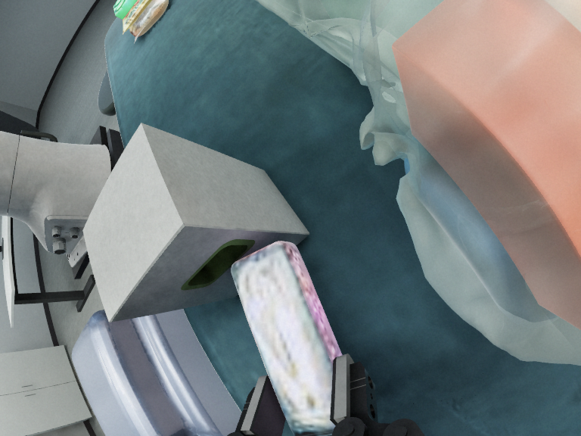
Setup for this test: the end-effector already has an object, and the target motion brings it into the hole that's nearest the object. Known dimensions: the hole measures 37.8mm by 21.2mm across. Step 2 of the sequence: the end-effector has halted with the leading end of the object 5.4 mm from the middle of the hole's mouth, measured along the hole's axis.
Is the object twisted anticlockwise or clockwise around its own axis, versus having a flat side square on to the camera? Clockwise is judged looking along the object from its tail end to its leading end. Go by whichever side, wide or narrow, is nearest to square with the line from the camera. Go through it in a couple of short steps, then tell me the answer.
Across its leading end, its midline runs from (237, 262) to (286, 239)
Square to the camera, that would run from (232, 261) to (289, 241)
So it's rolled about 25° anticlockwise
So: anticlockwise

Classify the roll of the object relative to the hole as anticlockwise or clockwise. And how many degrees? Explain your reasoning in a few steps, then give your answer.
Across its leading end, its midline runs from (237, 262) to (286, 239)
Matched to the hole, that would run from (239, 262) to (285, 239)
So it's rolled about 7° clockwise
So: clockwise, 7 degrees

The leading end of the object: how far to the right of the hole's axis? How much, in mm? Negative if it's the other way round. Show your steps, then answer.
Leading end at (261, 251), hole at (217, 266)
Gap along the axis ≈ 5.4 mm
Pushed straight in, it lands at (255, 243)
Its miss has a component of 45.1 px to the right
Scale that way ≈ 1.88 px/mm
Offset = 45.1 / 1.88 = 24.0 mm
So: 24.0

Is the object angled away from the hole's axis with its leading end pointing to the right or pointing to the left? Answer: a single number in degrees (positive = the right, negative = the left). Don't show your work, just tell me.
11

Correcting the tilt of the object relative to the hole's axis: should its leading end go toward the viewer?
no

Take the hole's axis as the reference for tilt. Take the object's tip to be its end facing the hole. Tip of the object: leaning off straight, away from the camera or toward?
Toward

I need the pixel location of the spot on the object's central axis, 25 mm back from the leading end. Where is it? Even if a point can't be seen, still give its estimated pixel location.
(277, 296)

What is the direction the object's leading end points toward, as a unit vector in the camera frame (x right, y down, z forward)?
[-0.36, -0.89, 0.28]

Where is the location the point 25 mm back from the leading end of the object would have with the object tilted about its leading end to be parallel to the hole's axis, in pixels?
(286, 291)
